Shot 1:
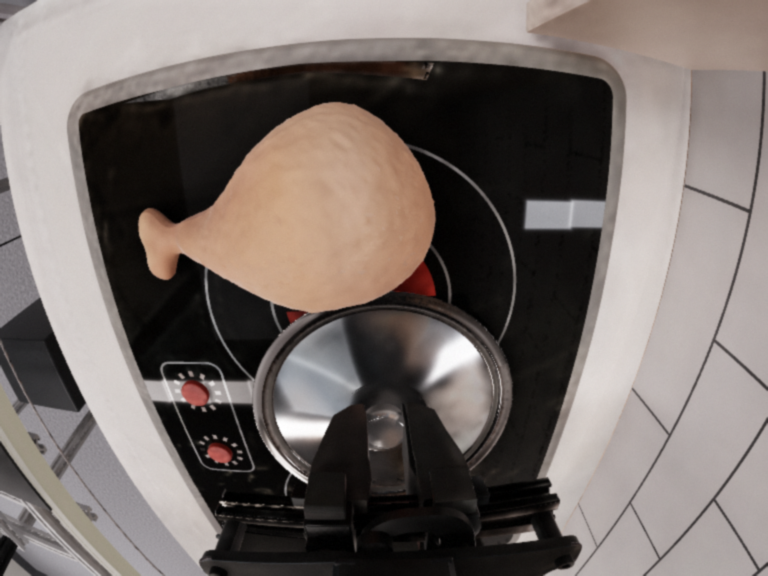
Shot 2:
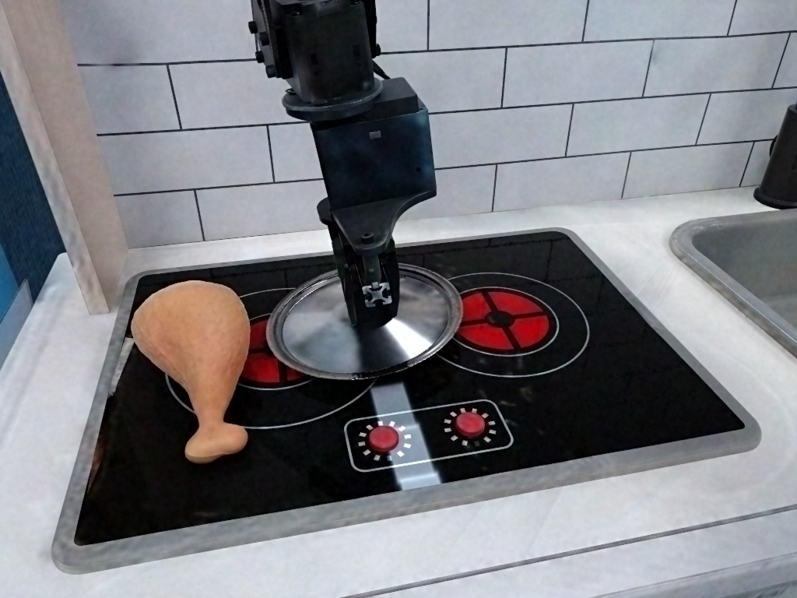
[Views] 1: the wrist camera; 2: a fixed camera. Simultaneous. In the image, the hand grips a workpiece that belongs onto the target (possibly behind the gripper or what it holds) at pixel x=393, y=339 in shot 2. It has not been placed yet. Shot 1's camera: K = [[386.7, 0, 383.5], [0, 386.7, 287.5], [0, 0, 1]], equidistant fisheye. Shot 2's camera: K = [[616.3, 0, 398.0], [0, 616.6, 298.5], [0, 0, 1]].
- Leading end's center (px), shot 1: (384, 411)
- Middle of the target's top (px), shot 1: (355, 424)
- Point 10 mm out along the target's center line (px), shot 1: (354, 441)
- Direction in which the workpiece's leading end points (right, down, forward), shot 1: [-0.05, -0.32, 0.94]
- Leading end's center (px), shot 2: (365, 319)
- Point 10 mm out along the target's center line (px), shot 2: (393, 323)
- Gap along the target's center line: 5.9 mm
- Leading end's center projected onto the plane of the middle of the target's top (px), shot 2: (365, 328)
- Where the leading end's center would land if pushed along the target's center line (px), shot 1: (383, 401)

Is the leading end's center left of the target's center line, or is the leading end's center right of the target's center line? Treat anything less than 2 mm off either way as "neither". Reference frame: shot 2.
Left

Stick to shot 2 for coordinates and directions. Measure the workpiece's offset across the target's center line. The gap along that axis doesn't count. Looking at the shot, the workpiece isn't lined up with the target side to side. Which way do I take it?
Right

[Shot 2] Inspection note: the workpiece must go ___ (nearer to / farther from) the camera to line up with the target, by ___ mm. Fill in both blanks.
Nearer to, 9.7 mm

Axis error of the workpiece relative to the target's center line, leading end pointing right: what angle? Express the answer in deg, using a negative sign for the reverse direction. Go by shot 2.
6

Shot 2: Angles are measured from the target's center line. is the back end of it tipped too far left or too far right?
left

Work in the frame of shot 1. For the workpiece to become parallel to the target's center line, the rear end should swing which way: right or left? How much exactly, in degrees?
Left, 1 degree

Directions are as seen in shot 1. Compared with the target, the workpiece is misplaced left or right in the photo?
Right

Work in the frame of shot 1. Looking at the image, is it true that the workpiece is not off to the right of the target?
No
